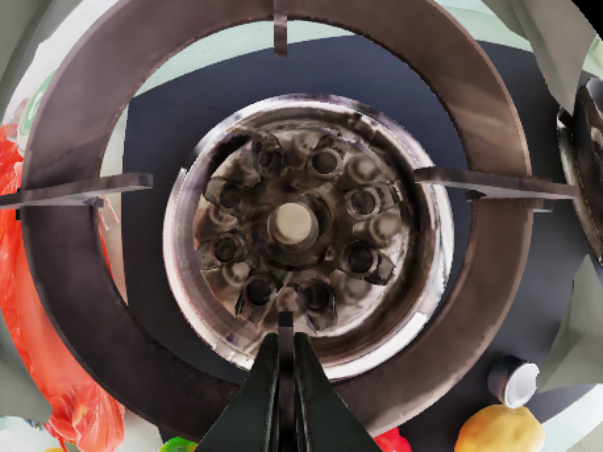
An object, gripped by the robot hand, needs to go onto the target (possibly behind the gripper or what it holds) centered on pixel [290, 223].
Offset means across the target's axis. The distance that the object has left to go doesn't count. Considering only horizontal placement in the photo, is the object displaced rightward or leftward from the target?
It's displaced rightward.
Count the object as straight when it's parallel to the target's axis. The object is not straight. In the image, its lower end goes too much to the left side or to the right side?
left
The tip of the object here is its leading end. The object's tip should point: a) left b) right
b
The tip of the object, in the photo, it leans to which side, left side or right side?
left
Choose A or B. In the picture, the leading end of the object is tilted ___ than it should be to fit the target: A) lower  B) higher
B
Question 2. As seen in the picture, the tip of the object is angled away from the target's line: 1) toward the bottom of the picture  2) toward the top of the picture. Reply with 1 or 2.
2
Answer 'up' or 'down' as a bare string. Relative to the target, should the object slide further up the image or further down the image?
down
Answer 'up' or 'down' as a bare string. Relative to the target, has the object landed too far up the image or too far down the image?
up
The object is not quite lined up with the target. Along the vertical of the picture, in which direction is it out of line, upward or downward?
Upward
